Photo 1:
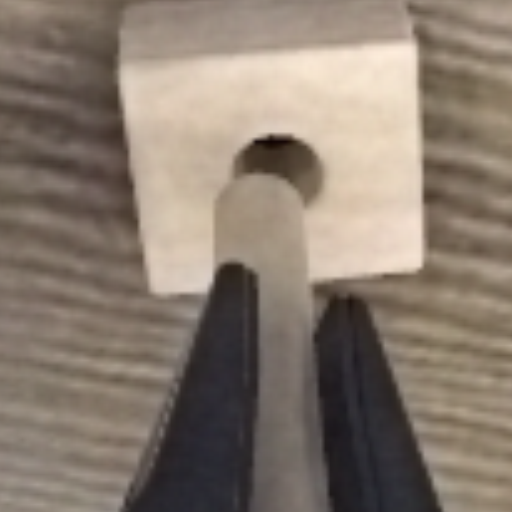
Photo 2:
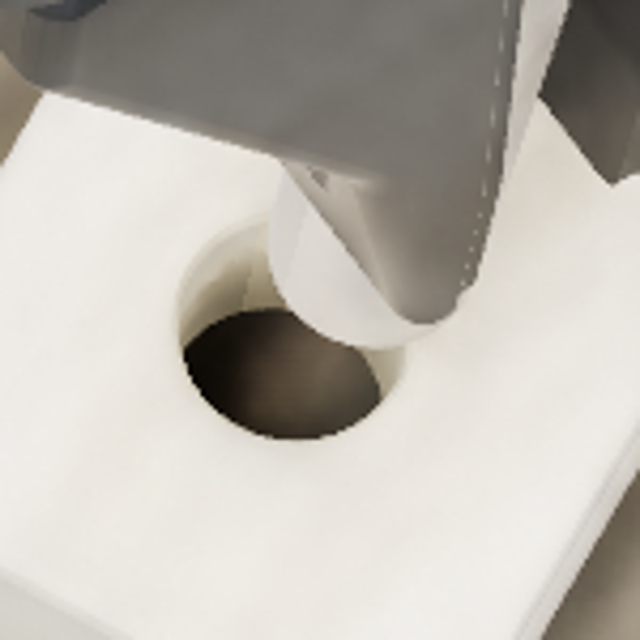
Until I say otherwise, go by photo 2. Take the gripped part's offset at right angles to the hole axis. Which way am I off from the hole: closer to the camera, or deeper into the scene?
Deeper into the scene.
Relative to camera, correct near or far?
Near
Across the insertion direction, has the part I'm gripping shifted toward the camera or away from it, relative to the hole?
It has shifted away from the camera.
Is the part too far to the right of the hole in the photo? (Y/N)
Y
